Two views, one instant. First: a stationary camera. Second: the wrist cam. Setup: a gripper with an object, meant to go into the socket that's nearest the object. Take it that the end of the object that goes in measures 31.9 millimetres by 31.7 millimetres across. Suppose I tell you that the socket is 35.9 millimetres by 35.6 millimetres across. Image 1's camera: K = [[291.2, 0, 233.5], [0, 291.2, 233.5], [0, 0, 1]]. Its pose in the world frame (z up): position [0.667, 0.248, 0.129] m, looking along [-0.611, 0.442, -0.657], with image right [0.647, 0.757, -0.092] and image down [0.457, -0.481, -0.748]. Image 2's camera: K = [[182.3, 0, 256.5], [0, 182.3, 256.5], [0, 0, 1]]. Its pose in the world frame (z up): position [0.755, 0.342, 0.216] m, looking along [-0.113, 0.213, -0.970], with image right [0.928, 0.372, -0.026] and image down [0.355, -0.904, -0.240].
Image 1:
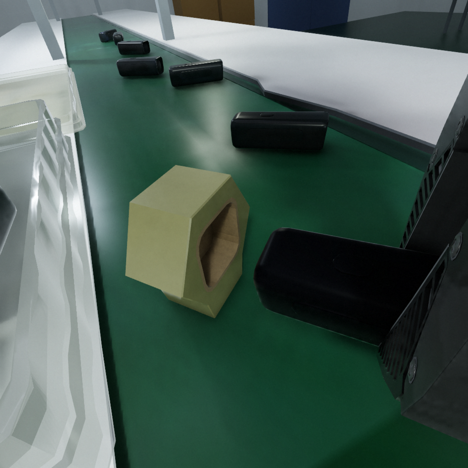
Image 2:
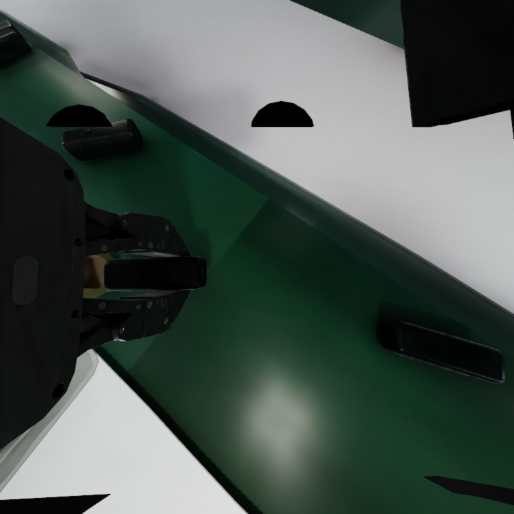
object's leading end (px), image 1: (266,266)
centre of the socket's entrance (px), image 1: (221,245)
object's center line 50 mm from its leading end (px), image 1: (387,297)
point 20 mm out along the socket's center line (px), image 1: (258,255)
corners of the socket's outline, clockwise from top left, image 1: (234,195), (239,247), (208,294), (195,241)
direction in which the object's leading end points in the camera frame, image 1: [-0.88, -0.19, 0.44]
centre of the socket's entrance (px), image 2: (90,271)
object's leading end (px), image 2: (114,274)
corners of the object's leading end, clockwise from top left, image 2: (102,260), (125,262), (125,287), (101,289)
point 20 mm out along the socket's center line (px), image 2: (109,270)
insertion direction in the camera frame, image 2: [-1.00, 0.02, 0.02]
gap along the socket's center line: 25.6 mm
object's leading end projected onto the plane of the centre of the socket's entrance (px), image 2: (90,275)
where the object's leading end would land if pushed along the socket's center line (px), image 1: (217,251)

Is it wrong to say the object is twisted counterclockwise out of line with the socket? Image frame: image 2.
No

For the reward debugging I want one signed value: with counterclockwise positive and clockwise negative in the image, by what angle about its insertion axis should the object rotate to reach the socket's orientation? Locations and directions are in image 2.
-10°

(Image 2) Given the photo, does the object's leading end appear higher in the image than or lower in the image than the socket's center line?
lower

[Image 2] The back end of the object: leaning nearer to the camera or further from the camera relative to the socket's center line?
nearer

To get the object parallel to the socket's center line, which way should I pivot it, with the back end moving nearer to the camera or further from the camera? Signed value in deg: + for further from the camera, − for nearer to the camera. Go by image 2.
4

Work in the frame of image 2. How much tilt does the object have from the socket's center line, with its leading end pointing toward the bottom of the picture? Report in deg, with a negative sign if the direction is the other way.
0

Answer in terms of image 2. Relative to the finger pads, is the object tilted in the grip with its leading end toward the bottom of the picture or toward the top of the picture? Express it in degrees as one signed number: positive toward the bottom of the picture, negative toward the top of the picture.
0
